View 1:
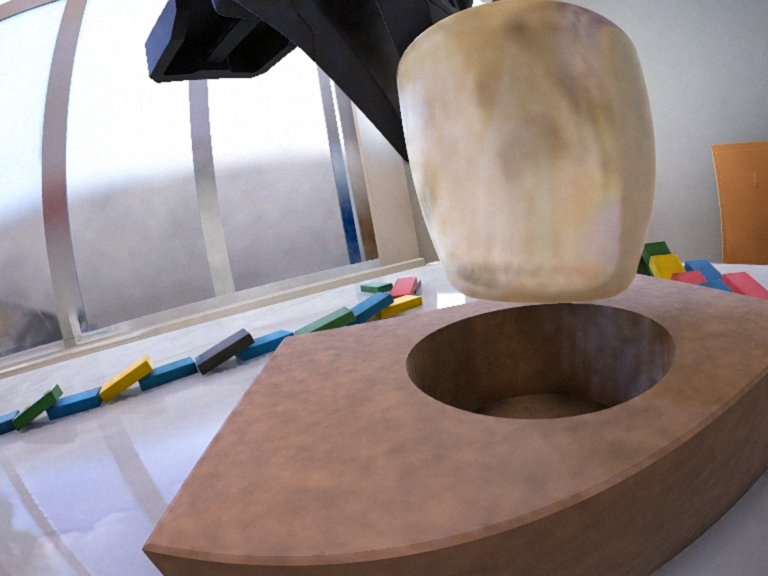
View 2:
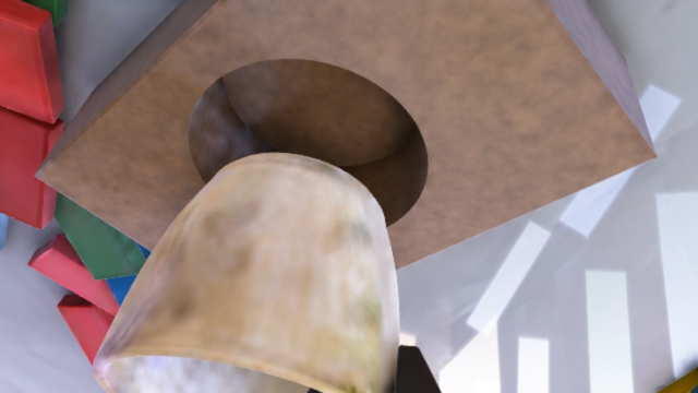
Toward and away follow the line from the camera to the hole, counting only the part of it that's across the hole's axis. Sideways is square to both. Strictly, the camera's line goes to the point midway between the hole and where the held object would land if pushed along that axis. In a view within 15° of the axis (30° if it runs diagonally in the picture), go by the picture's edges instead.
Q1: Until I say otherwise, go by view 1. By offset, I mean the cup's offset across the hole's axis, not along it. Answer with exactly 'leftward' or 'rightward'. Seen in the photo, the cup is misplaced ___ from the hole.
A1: rightward

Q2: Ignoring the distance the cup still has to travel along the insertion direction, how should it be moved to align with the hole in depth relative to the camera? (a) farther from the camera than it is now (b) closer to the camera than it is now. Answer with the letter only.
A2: b

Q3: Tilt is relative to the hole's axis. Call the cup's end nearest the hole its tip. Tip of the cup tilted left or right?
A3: Left

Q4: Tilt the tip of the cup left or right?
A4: Right

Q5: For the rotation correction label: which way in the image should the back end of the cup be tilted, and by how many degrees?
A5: Left, 5°

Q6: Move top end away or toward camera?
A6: toward

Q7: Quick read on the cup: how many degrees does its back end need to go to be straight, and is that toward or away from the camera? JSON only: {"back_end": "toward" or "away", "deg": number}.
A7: {"back_end": "toward", "deg": 8}

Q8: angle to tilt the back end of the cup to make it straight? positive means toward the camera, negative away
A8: +8°
